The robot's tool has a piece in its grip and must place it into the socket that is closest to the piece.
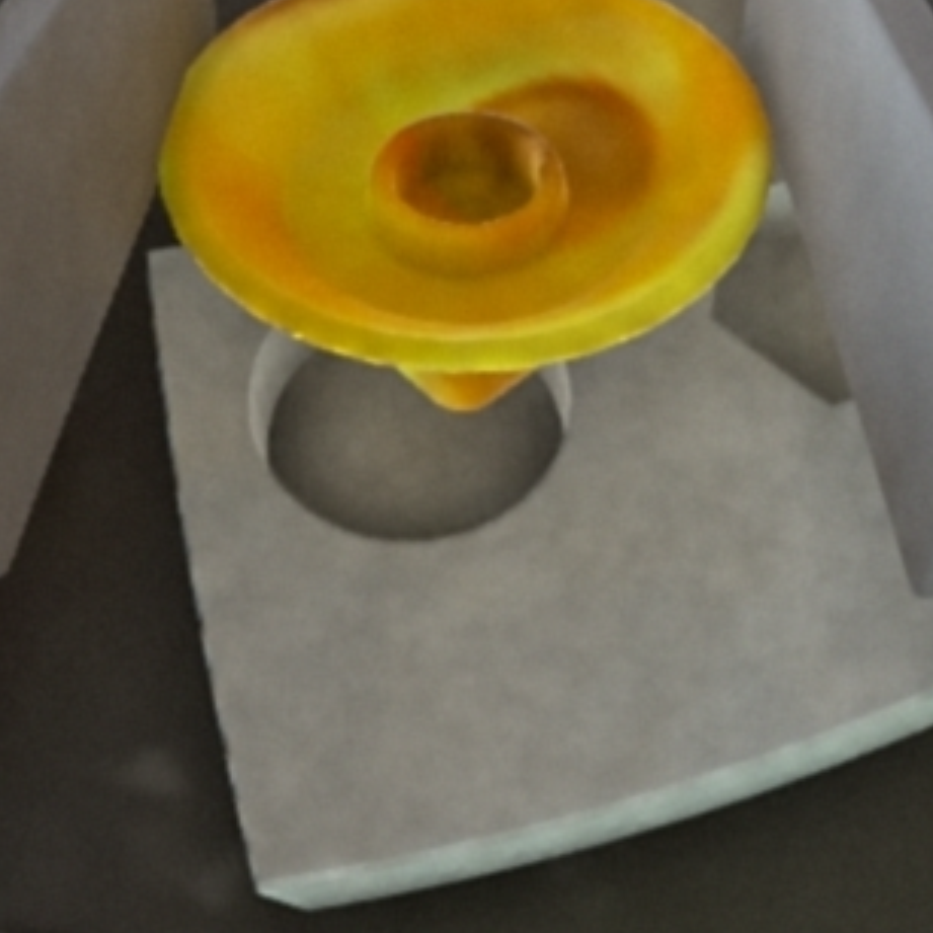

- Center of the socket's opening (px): (408, 393)
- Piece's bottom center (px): (467, 305)
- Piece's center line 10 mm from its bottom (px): (466, 203)
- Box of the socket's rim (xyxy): [248, 261, 569, 540]
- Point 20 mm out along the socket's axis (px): (392, 270)
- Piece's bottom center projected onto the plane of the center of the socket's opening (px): (472, 415)

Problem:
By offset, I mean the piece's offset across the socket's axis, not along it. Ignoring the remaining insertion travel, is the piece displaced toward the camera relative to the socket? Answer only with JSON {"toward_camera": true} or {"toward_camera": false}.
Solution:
{"toward_camera": true}

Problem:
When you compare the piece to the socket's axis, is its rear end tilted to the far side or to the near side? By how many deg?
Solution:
11° to the far side

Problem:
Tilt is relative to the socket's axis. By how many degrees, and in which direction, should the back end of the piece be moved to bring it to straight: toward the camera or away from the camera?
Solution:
11°, toward the camera
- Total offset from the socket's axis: 5.5 mm
